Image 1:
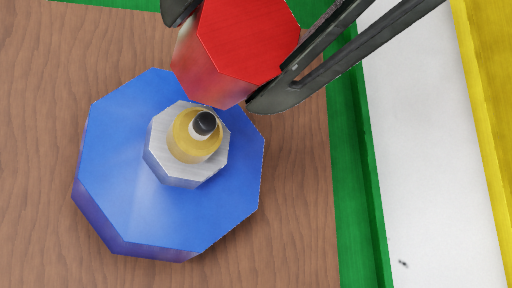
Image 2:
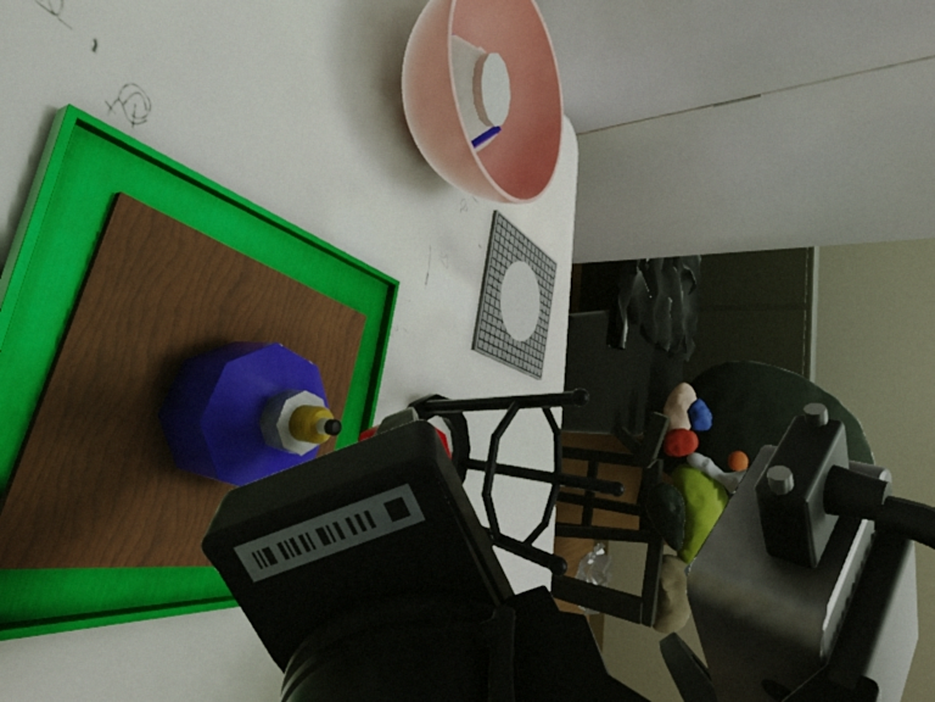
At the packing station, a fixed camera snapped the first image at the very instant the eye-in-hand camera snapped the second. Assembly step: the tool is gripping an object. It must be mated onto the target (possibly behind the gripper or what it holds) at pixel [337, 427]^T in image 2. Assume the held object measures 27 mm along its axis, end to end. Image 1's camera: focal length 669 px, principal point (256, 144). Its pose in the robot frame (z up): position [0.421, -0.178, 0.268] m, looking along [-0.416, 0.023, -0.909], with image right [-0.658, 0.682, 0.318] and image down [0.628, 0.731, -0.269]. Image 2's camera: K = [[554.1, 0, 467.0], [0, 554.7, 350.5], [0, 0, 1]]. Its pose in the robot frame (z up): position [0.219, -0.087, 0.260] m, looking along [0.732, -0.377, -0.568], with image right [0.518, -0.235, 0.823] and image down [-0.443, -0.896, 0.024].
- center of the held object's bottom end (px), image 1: (217, 63)
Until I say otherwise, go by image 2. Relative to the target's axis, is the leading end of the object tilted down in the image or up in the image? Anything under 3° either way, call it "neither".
down
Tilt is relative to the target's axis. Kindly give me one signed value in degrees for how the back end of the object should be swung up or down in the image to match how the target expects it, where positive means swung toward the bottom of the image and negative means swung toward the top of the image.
+6°
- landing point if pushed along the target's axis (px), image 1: (197, 91)
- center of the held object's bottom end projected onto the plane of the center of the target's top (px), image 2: (336, 450)
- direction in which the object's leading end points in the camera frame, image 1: [-0.34, 0.16, 0.93]
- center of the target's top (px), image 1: (206, 120)
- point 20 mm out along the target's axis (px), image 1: (225, 98)
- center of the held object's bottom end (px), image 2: (376, 457)
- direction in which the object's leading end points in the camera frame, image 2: [-0.83, 0.08, 0.55]
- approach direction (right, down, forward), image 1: [-0.32, 0.27, 0.91]
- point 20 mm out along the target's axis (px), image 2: (372, 433)
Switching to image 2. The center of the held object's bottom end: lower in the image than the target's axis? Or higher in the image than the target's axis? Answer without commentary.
lower
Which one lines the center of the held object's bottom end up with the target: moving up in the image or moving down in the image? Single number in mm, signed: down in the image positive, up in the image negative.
-9.1
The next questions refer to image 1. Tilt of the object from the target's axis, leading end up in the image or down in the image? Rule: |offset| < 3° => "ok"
up
